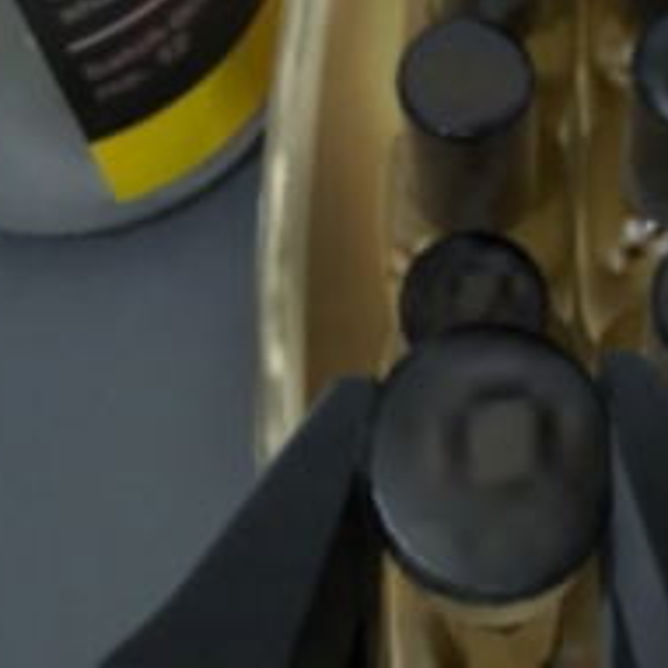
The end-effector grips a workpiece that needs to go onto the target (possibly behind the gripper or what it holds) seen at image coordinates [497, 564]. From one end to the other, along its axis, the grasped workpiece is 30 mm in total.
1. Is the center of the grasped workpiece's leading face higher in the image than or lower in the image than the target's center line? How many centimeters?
0.34 cm lower
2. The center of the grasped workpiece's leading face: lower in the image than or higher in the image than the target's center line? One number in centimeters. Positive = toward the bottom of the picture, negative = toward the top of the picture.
0.34
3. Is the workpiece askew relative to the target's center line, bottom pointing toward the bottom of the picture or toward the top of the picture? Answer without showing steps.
Up
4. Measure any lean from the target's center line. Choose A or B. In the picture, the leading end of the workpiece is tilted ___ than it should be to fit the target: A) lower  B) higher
B
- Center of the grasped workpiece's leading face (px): [491, 507]
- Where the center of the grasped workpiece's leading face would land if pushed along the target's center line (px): [501, 605]
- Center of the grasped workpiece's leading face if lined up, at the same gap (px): [486, 459]
